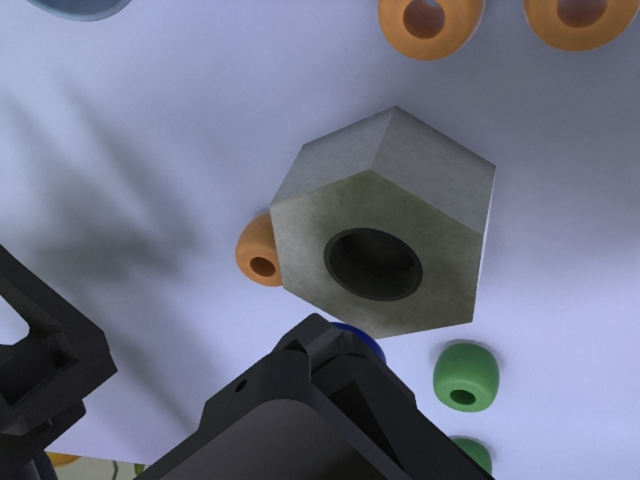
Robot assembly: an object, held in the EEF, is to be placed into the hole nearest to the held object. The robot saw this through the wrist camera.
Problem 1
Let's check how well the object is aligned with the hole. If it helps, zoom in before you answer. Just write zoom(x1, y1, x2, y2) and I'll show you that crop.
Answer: zoom(270, 170, 480, 380)
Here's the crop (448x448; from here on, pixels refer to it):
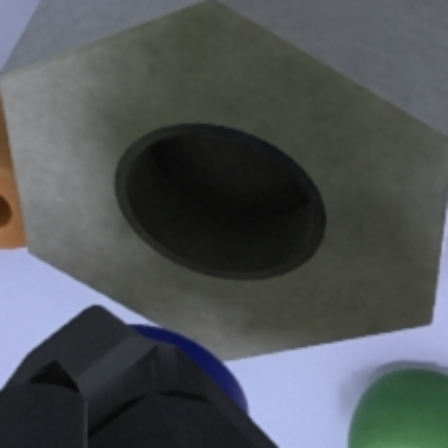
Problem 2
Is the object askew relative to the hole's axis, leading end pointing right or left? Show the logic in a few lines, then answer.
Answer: Leading end at (174, 375)
10 mm back along its center line: (145, 428)
If it were straight, that would be at (156, 430)
The difference has a component of 10.6 px left
At about 7.03 px/mm, that's 10.6 / 7.03 = 1.5 mm
Its rear end leans asin(1.5 / 10) = 9° that way, so its leading end points right
Answer: right
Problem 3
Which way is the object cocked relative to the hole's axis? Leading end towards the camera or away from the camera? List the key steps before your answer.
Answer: If it were straight, the object would be seen about 54° from end-on
It's seen about 59° from end-on
Its rear end leans 59 - 54 = 5° away from the camera, so its leading end points towards the camera
Answer: towards
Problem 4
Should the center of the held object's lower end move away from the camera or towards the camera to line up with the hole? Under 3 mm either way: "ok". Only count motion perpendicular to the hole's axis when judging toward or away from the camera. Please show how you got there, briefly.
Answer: Leading end at (174, 375), hole at (218, 205)
Gap along the axis ≈ 25.7 mm
Pushed straight in, it lands at (216, 251)
Its miss has a component of 43.7 px away from the camera
Scale that way ≈ 4.22 px/mm
Offset = 43.7 / 4.22 = 10.4 mm
Answer: towards
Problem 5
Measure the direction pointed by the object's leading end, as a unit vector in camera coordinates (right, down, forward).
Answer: [0.45, -0.65, 0.61]
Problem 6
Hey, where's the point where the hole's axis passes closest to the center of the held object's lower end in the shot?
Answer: (174, 330)
